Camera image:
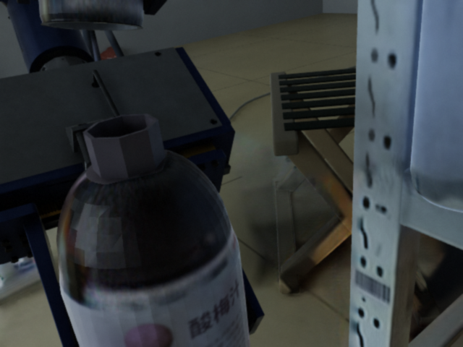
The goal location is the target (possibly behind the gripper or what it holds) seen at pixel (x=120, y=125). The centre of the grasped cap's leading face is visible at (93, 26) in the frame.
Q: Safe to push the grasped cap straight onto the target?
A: No. Swing the grasped cap's back end 10° left and 10° to the near side, pivoting on its lower end. Shift the grasped cap 1.3 mm right and 2.3 mm to the near side. Then push it straight on.
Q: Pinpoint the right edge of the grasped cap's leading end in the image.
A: (143, 28)
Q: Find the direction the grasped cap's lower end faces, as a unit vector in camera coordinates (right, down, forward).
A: [-0.01, 0.97, 0.24]
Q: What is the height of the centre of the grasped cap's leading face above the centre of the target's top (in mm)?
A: 33.8 mm
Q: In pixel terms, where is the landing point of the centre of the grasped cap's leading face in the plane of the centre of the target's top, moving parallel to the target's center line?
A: (116, 124)
